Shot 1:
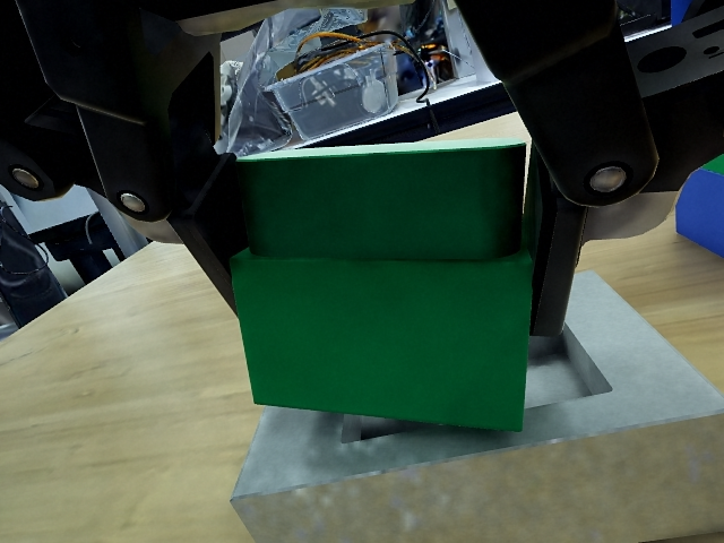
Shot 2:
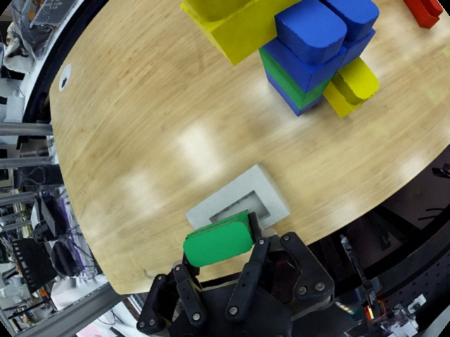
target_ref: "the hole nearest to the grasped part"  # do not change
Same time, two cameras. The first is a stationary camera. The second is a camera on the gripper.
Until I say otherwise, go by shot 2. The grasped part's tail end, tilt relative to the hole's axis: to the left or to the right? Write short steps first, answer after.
Leading end at [227, 231]
50 mm back along its center line: [218, 243]
If it were straight, that would be at [210, 252]
The difference has a component of 7.3 px to the right
At about 1.07 px/mm, that's 7.3 / 1.07 = 6.8 mm
Its tail end leans asin(6.8 / 50) = 8° that way, so its leading end points to the left
So: right

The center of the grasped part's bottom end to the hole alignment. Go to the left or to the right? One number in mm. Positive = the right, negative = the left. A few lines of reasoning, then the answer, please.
Leading end at [227, 231], hole at [238, 217]
Gap along the axis ≈ 8.6 mm
Pushed straight in, it lands at [229, 228]
Its miss has a component of 8.6 px to the left
Scale that way ≈ 0.84 px/mm
Offset = 8.6 / 0.84 = 10.2 mm
So: +10.2

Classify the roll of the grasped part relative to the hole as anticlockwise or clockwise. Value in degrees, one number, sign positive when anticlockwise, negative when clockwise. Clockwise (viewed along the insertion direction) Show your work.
Across its leading end, its midline runs from [222, 219] to [232, 243]
Matched to the hole, that would run from [220, 220] to [234, 242]
So it's rolled about 10° clockwise
So: -10

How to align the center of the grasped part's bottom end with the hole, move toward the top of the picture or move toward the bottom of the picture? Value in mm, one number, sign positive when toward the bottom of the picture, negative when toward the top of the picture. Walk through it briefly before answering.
Leading end at [227, 231], hole at [238, 217]
Gap along the axis ≈ 8.6 mm
Pushed straight in, it lands at [229, 228]
Its miss has a component of 12.5 px toward the bottom of the picture
Scale that way ≈ 0.79 px/mm
Offset = 12.5 / 0.79 = 15.8 mm
So: -15.8

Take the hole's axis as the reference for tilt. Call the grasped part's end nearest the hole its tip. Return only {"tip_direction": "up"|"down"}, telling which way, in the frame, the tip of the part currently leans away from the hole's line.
{"tip_direction": "down"}

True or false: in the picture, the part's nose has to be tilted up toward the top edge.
True
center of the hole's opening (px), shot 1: [458, 374]
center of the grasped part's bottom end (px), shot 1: [389, 379]
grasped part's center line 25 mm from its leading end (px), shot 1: [384, 290]
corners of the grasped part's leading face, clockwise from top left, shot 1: [299, 342], [511, 356], [523, 433], [252, 404]
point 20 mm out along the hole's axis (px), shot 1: [442, 313]
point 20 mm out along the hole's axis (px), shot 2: [233, 223]
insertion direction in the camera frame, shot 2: [0.31, -0.08, 0.95]
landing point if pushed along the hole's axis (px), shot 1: [398, 403]
